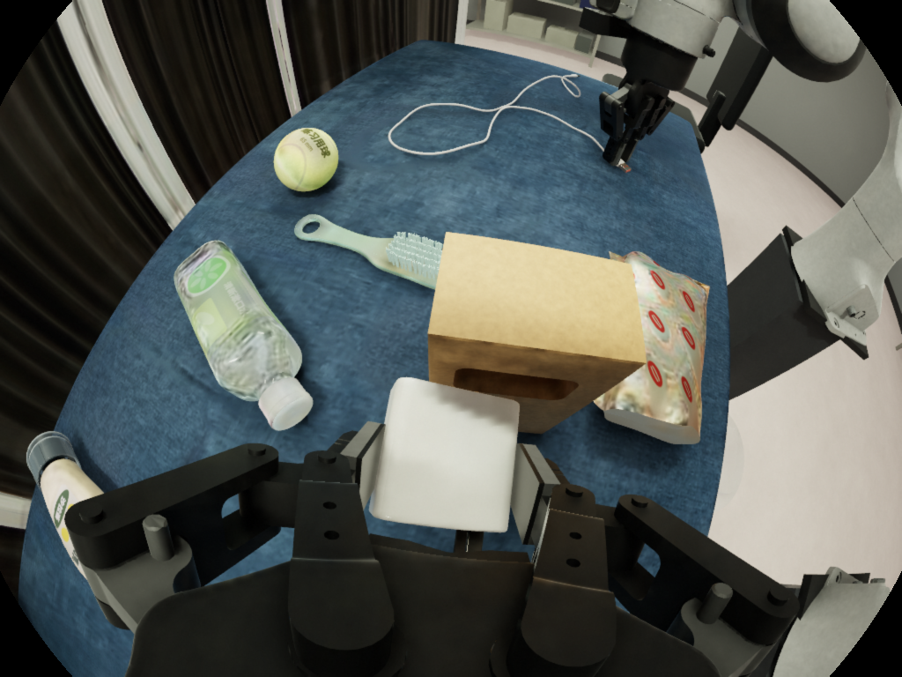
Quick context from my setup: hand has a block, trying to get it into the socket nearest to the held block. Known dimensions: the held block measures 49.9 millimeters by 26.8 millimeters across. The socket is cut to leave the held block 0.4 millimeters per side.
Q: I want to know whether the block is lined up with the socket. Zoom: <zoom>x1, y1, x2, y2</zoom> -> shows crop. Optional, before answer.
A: <zoom>190, 237, 630, 677</zoom>
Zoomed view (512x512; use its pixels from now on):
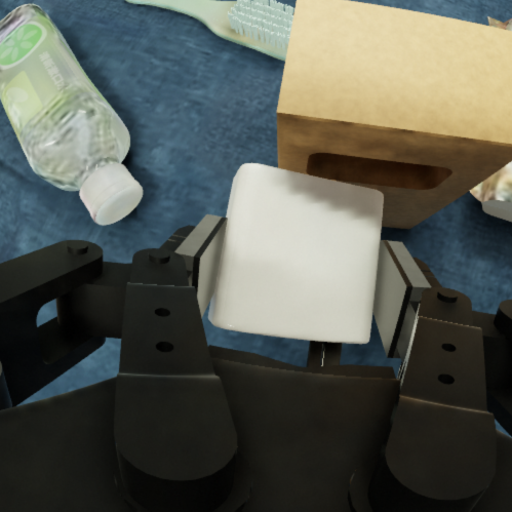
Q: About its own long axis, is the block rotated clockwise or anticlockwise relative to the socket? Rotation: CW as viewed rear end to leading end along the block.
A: clockwise
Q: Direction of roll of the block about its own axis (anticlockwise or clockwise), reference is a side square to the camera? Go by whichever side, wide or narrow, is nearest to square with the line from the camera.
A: clockwise
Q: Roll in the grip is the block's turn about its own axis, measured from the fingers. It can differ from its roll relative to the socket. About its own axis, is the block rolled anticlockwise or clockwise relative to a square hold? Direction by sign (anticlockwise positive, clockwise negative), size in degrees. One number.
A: -14
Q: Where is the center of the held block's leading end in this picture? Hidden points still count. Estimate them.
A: x=307, y=186
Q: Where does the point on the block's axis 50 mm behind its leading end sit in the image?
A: x=287, y=332
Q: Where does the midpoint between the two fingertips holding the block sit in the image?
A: x=300, y=262
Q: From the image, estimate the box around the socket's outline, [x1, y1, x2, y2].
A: [305, 150, 458, 191]
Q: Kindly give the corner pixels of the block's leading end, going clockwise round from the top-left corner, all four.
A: x=243, y=158, x=390, y=191, x=357, y=206, x=231, y=179
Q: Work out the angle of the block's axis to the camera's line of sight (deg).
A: 74 degrees
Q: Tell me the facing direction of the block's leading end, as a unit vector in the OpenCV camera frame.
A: [0.13, -0.89, 0.43]
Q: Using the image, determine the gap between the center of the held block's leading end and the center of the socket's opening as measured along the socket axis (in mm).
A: 8.0 mm
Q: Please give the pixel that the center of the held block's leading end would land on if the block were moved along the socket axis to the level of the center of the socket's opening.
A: x=310, y=164
